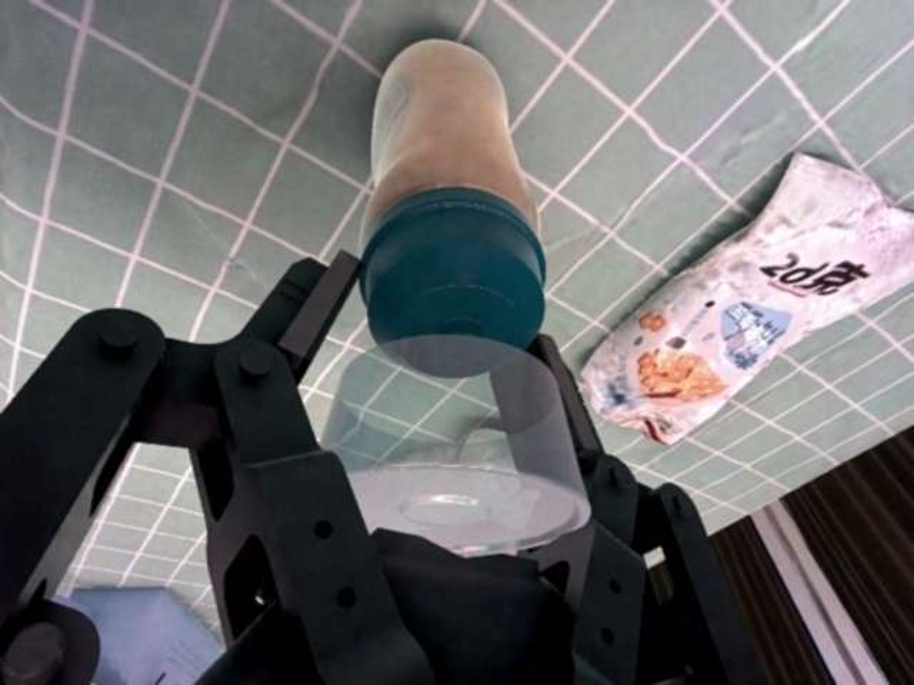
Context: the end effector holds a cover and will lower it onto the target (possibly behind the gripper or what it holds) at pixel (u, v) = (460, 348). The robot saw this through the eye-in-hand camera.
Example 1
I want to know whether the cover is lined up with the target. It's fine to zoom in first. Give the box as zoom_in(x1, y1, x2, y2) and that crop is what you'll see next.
zoom_in(280, 260, 600, 580)
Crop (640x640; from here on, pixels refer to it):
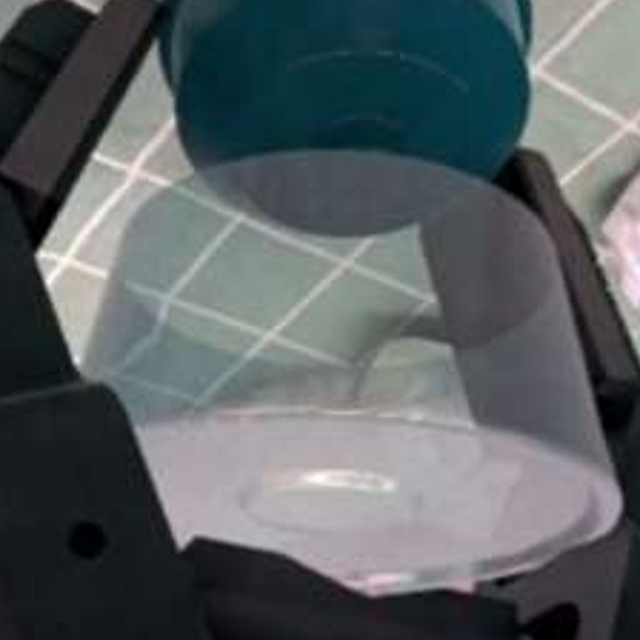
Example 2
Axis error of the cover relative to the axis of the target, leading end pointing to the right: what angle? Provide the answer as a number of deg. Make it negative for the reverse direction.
+6
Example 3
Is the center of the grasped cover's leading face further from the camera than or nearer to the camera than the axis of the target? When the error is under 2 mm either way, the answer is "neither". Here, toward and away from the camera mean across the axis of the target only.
Further
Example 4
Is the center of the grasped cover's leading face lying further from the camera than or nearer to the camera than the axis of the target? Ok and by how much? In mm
5.4 mm further
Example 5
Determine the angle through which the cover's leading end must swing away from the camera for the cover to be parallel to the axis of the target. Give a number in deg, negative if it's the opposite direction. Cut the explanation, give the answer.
+11
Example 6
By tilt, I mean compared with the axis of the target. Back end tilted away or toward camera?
away
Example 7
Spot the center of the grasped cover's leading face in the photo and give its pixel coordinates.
(337,277)
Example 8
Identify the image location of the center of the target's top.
(360,178)
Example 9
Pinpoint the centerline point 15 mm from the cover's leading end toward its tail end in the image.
(333,407)
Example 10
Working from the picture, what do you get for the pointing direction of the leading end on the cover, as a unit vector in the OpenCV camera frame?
[0.02, -0.82, 0.58]
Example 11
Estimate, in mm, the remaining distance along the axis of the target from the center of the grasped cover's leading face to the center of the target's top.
9.7 mm
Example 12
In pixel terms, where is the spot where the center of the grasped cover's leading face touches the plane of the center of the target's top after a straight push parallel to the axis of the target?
(333,213)
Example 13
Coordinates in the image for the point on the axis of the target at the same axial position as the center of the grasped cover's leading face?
(366,241)
